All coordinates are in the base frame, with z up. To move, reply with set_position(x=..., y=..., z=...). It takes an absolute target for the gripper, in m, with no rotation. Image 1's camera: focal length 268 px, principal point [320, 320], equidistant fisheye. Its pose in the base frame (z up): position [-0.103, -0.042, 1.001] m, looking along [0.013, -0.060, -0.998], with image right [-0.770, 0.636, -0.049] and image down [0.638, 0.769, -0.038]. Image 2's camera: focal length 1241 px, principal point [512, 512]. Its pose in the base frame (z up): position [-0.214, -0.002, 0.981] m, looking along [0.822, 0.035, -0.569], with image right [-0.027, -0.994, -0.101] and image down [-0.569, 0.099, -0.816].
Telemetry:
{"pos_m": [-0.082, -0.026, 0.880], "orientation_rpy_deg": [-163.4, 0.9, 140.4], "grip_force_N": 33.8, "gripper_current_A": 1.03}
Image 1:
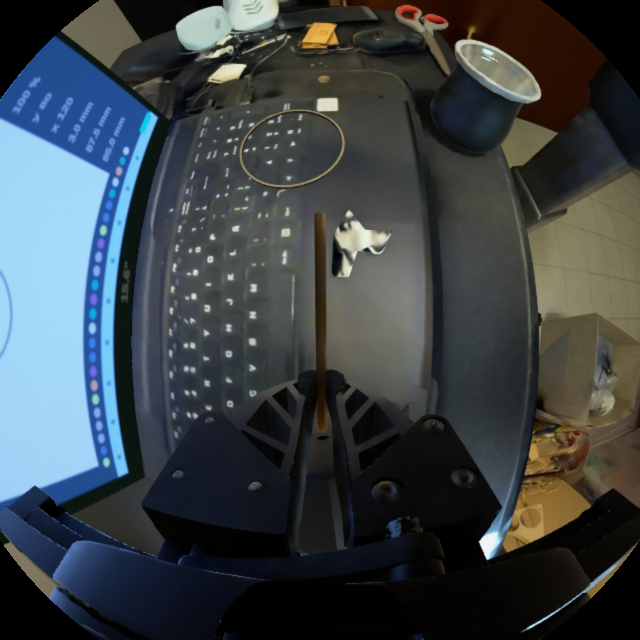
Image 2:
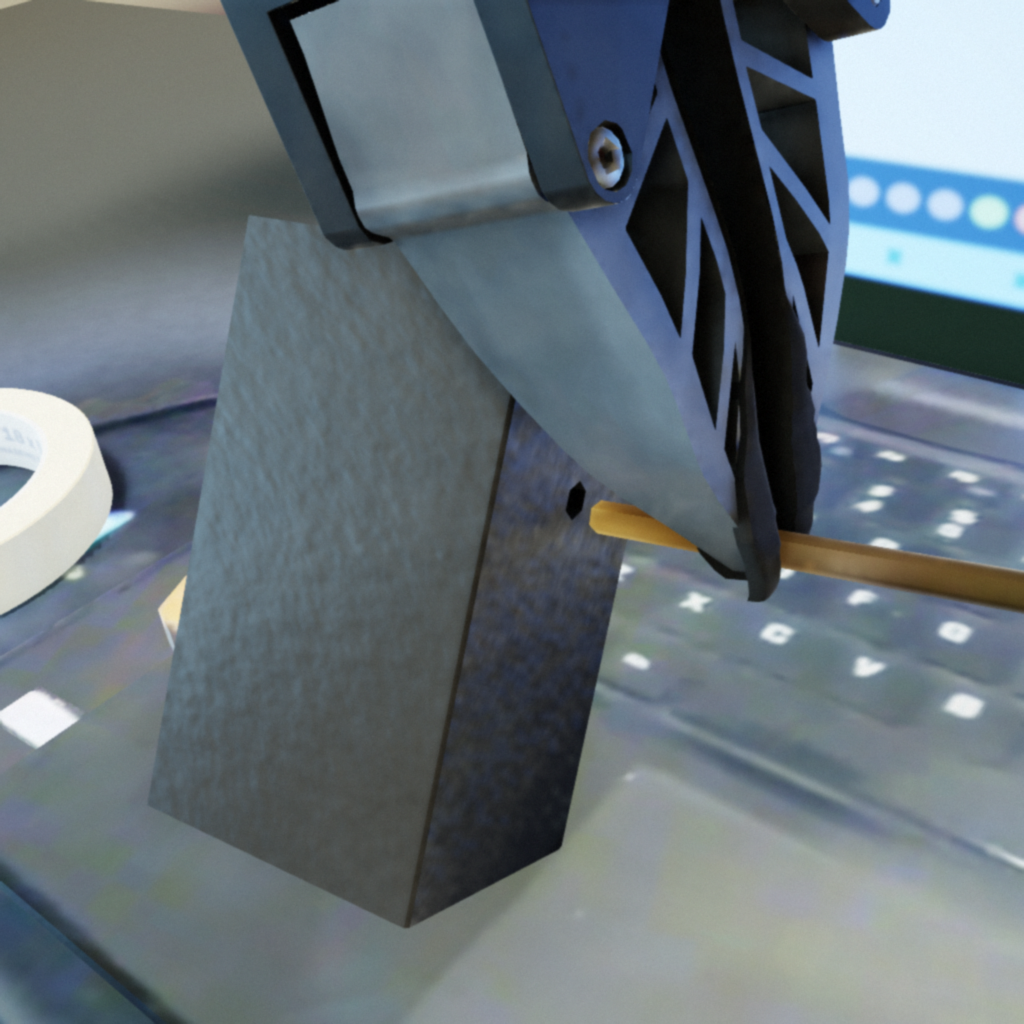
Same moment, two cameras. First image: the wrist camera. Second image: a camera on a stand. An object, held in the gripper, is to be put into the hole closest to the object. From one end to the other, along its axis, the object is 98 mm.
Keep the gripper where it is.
set_position(x=-0.082, y=-0.026, z=0.880)
